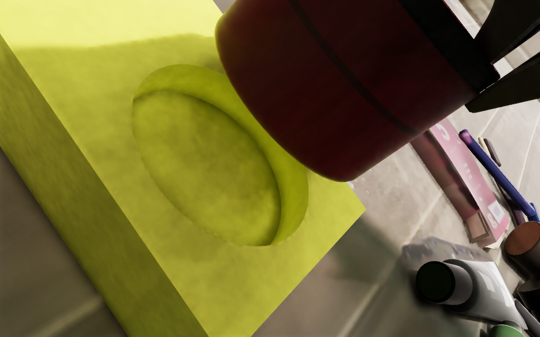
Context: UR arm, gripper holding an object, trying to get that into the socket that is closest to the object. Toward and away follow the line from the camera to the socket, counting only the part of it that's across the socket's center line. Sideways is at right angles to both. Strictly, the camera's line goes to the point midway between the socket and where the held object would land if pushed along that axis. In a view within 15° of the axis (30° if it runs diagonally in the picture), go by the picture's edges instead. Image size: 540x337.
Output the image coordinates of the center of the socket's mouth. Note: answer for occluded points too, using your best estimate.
(230, 148)

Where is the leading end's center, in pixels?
(291, 98)

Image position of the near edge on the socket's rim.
(170, 202)

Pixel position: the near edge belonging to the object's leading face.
(259, 128)

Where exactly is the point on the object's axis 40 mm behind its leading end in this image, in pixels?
(393, 10)

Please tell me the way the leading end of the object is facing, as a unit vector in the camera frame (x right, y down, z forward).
[-0.70, 0.55, 0.46]

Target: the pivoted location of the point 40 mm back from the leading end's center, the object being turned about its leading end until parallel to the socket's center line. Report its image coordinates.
(388, 9)

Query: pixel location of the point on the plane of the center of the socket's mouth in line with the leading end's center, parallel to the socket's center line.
(252, 133)

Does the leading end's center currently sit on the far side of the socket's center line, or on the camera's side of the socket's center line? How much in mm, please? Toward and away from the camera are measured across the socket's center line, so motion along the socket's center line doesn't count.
far side, 14.8 mm

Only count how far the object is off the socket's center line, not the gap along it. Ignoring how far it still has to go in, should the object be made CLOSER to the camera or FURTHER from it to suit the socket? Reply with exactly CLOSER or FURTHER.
CLOSER

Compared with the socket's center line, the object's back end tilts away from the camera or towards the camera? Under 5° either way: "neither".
away

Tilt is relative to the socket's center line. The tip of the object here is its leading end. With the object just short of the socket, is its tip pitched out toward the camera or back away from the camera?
Out toward the camera
